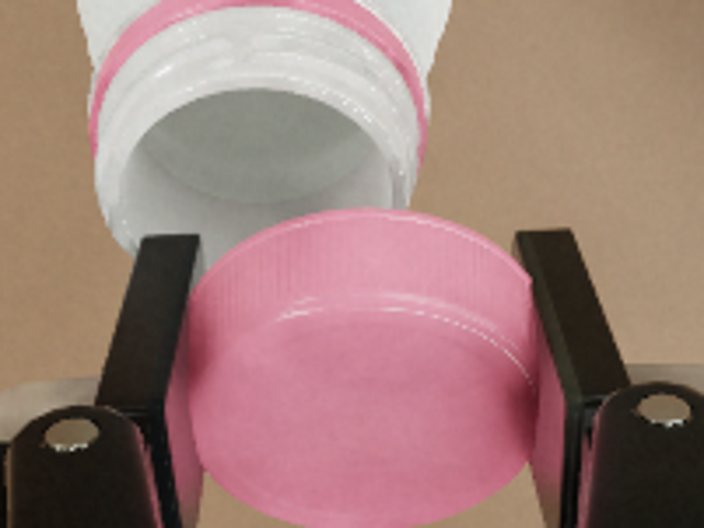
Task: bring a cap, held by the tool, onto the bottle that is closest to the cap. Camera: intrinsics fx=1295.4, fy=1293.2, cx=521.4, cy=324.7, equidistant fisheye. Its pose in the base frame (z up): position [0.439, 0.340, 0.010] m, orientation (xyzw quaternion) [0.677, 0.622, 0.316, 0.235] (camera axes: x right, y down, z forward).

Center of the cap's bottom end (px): (363, 348)
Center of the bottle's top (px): (256, 201)
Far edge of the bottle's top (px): (262, 311)
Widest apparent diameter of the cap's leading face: 368 px
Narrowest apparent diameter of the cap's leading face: 255 px
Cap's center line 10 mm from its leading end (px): (366, 416)
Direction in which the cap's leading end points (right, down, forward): [-0.12, -0.71, 0.69]
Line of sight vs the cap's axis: 47 degrees
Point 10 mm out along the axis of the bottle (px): (254, 261)
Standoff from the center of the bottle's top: 13.0 mm
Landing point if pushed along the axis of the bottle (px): (358, 268)
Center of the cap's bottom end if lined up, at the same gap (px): (254, 280)
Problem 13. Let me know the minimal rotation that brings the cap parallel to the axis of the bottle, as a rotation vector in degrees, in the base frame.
[-1, 0, 0]
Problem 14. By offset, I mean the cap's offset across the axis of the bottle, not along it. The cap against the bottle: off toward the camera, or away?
away
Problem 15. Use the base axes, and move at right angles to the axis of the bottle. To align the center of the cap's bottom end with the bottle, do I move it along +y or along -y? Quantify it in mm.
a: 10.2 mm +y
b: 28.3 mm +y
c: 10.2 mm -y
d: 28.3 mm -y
c
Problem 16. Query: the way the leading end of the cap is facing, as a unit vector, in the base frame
[0.00, 0.02, -1.00]
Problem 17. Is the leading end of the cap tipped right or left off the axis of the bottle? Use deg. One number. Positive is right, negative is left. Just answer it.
1
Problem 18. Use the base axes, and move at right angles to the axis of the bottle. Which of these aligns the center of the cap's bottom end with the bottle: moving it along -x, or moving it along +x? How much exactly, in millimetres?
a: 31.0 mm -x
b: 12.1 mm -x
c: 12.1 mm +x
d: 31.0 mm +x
b
